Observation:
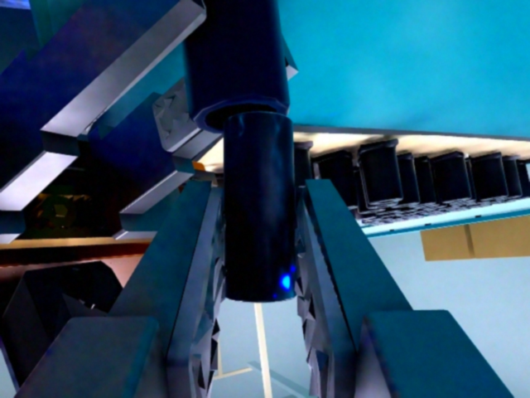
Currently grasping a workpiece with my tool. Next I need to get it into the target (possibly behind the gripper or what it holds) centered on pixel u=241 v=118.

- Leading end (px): (258, 122)
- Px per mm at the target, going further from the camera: 1.9
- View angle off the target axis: 69.4°
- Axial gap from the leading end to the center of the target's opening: 2 mm
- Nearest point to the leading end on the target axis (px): (242, 129)
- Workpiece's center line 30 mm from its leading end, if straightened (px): (279, 291)
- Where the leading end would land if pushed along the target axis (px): (256, 110)
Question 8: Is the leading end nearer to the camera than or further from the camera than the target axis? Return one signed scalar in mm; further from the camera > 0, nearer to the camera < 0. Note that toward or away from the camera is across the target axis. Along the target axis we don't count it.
-3
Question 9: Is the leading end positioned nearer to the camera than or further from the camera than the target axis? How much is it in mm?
Nearer, 3 mm
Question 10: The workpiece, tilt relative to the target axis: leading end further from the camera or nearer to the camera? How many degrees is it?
Nearer, 2.4°
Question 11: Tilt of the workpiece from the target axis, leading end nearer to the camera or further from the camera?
Nearer
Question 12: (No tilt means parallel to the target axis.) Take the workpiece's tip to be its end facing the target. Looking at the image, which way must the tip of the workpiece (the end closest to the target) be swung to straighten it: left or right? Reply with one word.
left
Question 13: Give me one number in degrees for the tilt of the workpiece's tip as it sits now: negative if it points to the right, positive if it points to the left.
-6.1°
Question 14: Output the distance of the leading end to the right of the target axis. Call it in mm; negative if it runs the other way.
+3
